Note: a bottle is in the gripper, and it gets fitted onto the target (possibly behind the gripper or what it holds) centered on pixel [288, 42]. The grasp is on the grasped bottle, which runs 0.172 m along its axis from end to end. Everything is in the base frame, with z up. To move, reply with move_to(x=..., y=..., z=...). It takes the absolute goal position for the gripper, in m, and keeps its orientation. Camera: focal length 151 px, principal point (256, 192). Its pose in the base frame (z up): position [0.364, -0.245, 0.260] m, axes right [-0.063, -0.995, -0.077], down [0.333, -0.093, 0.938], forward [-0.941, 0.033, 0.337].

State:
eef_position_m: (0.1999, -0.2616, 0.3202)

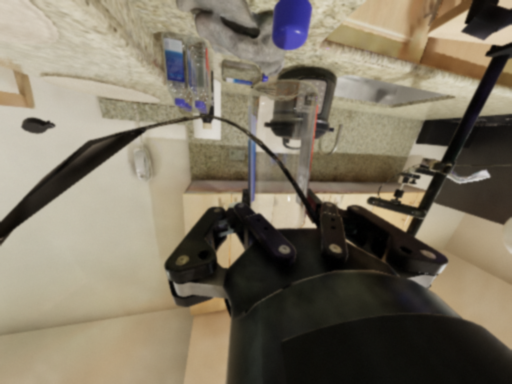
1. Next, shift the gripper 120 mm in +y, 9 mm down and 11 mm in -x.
move_to(x=0.1889, y=-0.1416, z=0.3112)
